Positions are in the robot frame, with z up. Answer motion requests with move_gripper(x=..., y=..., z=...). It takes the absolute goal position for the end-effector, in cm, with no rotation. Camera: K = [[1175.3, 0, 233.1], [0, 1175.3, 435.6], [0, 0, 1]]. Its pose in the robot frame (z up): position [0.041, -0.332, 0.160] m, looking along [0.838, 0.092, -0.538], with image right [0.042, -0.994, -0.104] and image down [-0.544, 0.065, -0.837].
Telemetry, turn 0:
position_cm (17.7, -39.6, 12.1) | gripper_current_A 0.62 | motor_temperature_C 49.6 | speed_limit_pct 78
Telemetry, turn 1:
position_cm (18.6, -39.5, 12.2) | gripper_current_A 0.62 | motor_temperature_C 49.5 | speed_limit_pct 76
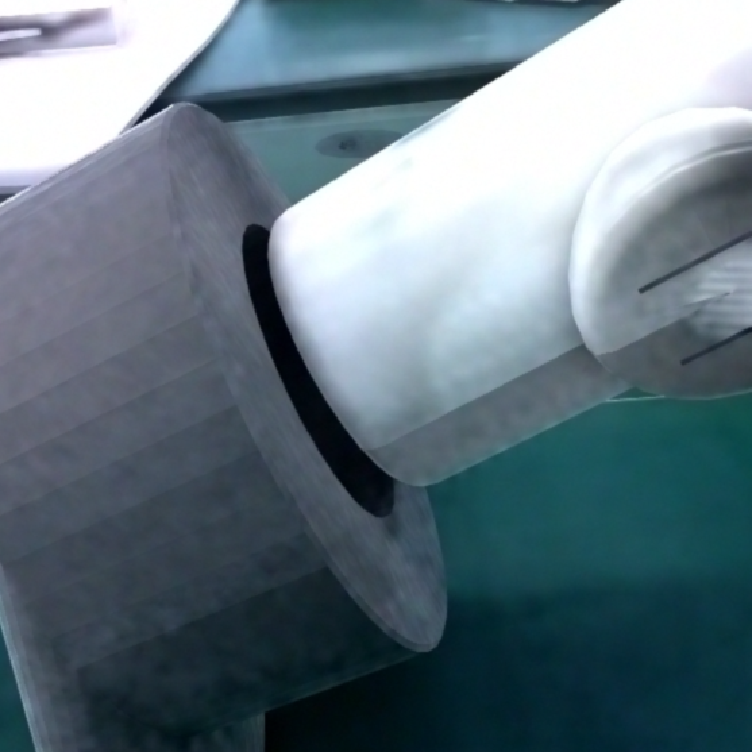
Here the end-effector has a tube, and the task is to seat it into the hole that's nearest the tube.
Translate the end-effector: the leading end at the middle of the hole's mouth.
move_gripper(x=18.1, y=-39.2, z=12.3)

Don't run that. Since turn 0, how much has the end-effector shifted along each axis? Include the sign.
(0.9, 0.1, 0.1)
